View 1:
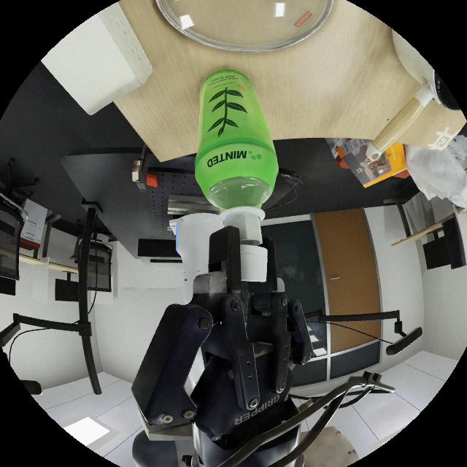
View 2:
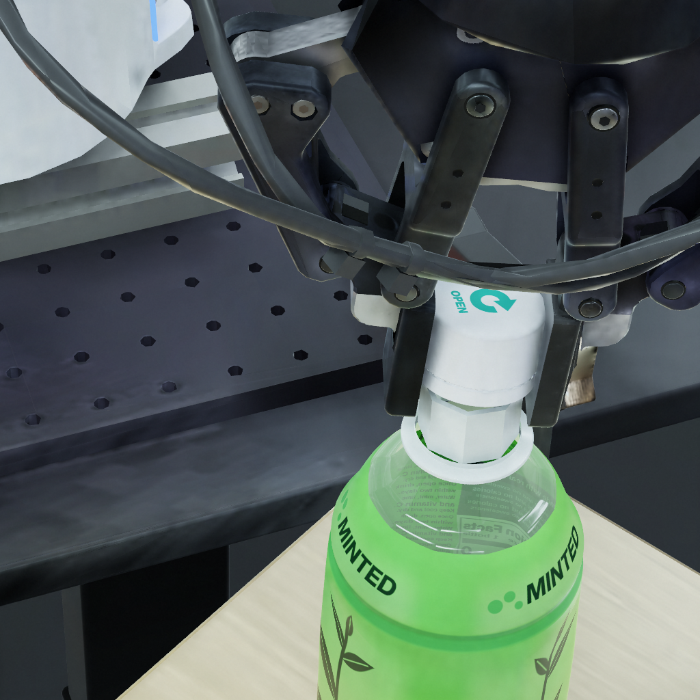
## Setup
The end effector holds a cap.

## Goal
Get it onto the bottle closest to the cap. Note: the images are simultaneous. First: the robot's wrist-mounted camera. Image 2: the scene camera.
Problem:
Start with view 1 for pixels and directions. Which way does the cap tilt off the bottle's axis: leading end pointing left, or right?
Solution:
right
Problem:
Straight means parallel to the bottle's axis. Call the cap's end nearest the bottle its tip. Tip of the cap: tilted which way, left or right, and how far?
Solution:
8° to the right
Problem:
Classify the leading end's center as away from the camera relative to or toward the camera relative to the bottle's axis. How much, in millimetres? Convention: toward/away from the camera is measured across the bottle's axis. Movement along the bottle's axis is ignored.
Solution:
away, 0.1 mm
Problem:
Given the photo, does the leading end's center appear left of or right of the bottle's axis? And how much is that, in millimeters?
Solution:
left, 0.1 mm
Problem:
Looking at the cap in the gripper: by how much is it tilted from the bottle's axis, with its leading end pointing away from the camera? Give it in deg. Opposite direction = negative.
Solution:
-2
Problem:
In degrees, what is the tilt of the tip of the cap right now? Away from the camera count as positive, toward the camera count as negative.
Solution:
-2°
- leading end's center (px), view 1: (244, 248)
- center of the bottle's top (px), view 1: (244, 244)
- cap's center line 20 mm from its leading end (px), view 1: (242, 279)
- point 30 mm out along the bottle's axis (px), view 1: (248, 290)
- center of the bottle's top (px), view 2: (473, 379)
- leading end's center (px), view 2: (474, 370)
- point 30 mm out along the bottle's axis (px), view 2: (482, 287)
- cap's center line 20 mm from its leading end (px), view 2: (485, 302)
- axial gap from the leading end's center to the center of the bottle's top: 2.9 mm
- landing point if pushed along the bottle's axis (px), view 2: (473, 379)
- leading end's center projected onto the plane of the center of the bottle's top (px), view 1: (244, 244)
